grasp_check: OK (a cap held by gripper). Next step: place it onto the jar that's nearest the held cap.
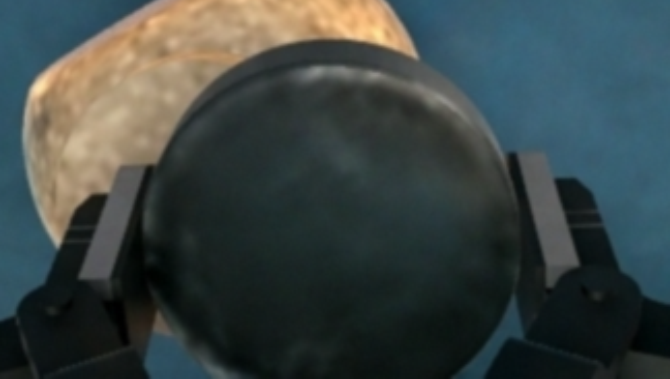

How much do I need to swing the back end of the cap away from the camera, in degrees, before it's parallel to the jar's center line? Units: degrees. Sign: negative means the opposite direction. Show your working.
If it were straight, the cap would be seen about 19° from end-on
It's seen about 23° from end-on
Its back end leans 23 - 19 = 4° further from the camera, so its leading end points nearer to the camera
Answer: -4
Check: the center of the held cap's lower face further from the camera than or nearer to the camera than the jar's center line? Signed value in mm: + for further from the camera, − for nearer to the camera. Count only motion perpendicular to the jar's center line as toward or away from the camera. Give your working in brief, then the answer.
Leading end at [332, 210], jar at [198, 202]
Gap along the axis ≈ 4.6 mm
Pushed straight on, it lands at [333, 202]
Its miss has a component of 32.4 px nearer to the camera
Scale that way ≈ 5.17 px/mm
Offset = 32.4 / 5.17 = 6.3 mm
Answer: -6.3
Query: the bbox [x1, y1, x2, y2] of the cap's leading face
[156, 38, 510, 370]
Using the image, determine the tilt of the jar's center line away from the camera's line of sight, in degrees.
20
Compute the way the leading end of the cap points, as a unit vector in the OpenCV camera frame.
[0.05, -0.22, 0.97]
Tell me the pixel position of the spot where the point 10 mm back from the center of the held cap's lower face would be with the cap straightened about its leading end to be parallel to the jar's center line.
[331, 229]
